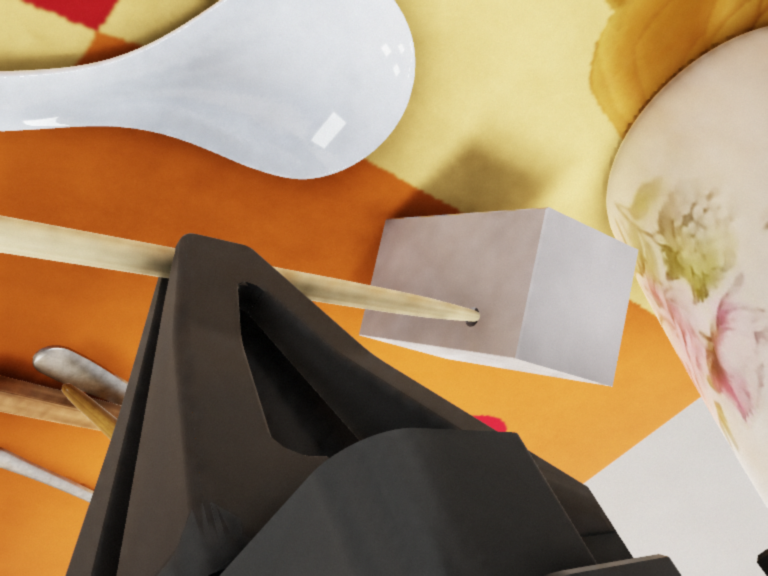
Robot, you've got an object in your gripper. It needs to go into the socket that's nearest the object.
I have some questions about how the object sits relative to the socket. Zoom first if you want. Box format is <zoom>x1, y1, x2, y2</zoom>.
<zoom>410, 250, 550, 390</zoom>
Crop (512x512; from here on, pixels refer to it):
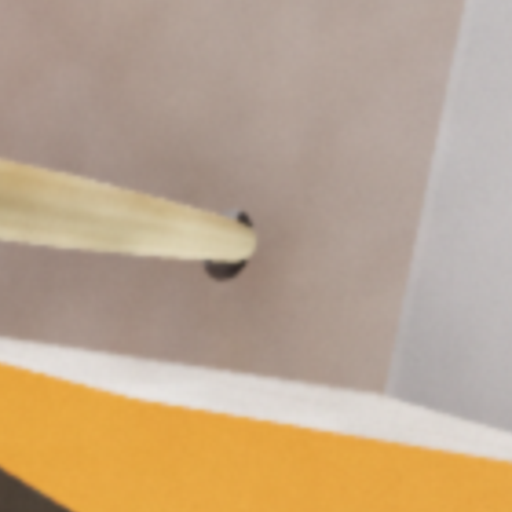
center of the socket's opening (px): (227,244)
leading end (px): (245,242)
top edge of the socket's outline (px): (238,209)
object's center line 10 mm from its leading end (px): (151,227)
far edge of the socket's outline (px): (204,237)
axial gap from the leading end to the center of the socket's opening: 2.9 mm
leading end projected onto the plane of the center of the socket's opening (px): (275,252)

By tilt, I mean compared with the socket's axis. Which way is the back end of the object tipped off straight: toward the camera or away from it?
The back end is tipped toward the camera.

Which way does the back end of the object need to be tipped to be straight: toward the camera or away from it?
The back end needs to be tipped away from the camera.

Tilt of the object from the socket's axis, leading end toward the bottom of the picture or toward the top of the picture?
up

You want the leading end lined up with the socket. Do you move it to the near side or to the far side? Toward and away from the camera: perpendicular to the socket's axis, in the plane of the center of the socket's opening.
far side

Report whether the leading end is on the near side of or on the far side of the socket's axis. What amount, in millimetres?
5.0 mm to the near side
